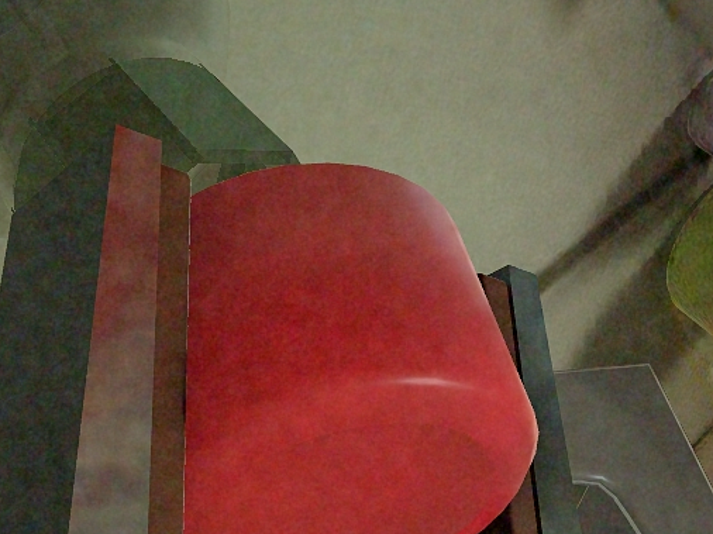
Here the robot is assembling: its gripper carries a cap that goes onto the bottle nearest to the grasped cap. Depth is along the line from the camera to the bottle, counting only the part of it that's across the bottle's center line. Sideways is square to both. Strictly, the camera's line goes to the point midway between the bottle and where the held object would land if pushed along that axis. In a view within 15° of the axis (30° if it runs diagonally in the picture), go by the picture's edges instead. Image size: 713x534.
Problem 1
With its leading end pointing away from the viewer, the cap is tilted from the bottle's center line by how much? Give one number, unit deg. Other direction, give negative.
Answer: -3

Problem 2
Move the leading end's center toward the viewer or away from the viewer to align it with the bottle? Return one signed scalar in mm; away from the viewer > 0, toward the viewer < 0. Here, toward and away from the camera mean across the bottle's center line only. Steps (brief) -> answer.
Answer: Leading end at (280, 280), bottle at (213, 264)
Gap along the axis ≈ 10.3 mm
Pushed straight on, it lands at (226, 219)
Its miss has a component of 26.2 px toward the viewer
Scale that way ≈ 7.93 px/mm
Offset = 26.2 / 7.93 = 3.3 mm
So: +3.3

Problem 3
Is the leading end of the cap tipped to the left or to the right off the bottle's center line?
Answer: right

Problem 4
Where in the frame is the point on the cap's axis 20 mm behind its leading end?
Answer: (334, 481)

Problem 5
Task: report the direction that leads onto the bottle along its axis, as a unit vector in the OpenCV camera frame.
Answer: [-0.53, -0.49, 0.69]

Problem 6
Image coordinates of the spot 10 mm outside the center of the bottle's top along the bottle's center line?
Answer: (263, 324)

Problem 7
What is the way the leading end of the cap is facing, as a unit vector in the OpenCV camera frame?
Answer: [-0.26, -0.71, 0.65]
